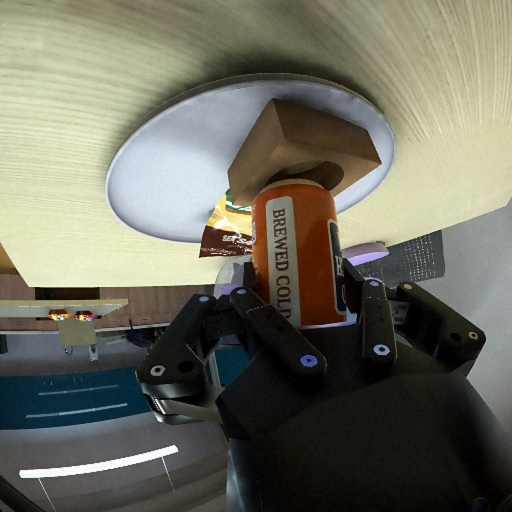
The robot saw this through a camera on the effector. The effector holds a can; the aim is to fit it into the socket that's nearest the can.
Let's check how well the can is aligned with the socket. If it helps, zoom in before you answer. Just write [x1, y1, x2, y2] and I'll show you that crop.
[140, 90, 440, 390]
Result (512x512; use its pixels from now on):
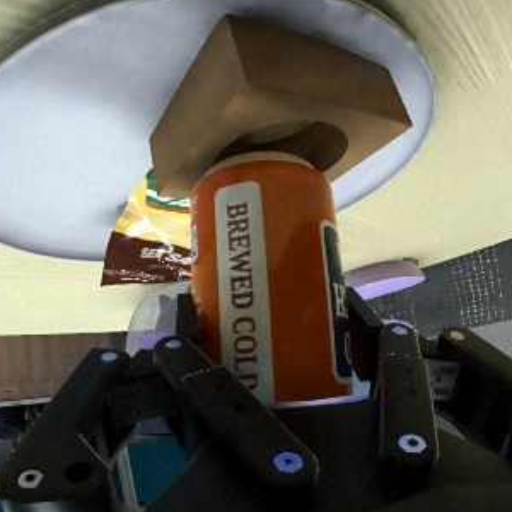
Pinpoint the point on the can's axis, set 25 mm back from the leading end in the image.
[264, 236]
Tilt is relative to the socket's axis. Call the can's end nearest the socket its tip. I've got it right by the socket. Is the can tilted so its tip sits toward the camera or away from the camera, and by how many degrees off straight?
Tip away from the camera, 3°
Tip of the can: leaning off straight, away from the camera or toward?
Away
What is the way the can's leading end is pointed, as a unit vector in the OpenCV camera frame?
[-0.03, -0.97, 0.24]
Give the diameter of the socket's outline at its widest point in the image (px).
140
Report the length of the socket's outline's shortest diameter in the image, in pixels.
63
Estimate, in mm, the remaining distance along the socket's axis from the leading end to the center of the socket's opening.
6.2 mm
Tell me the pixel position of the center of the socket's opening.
[280, 159]
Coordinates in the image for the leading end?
[259, 179]
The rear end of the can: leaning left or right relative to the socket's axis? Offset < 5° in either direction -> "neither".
left
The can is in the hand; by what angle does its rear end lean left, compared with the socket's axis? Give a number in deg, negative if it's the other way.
7
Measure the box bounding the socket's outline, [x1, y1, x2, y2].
[211, 120, 348, 190]
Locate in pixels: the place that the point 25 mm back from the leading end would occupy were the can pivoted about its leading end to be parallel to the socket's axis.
[272, 236]
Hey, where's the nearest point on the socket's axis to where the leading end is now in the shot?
[284, 172]
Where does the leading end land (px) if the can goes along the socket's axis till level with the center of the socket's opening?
[256, 166]
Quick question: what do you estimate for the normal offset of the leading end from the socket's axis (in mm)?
10.7
